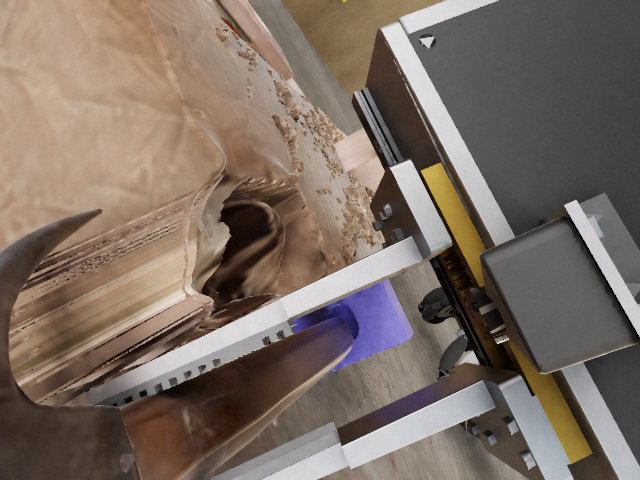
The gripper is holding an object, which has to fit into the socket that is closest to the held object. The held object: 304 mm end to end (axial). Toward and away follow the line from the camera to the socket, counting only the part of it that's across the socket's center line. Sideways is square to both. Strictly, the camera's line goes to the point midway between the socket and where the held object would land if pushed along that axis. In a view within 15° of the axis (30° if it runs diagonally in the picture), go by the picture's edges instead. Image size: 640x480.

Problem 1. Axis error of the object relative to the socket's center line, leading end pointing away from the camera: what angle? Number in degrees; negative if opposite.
+5
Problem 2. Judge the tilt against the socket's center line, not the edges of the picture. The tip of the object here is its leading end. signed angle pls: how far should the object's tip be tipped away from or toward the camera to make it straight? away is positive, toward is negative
-5°
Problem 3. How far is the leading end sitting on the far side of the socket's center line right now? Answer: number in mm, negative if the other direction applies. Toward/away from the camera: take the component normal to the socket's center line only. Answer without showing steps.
+7.9
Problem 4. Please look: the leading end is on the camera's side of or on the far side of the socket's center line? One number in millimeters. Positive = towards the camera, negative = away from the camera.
-7.9
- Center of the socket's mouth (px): [342, 323]
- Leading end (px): [338, 335]
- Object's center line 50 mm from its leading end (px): [324, 344]
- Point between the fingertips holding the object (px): [123, 462]
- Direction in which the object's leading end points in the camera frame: [0.24, 0.10, 0.97]
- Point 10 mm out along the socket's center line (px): [339, 324]
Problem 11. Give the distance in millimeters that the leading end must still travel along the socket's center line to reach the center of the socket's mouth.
Can't tell exactly at this size: about 0 to 19 mm. A closer look would settle it.
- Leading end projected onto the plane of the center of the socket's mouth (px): [339, 335]
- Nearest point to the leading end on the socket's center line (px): [342, 323]
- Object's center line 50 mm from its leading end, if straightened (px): [319, 347]
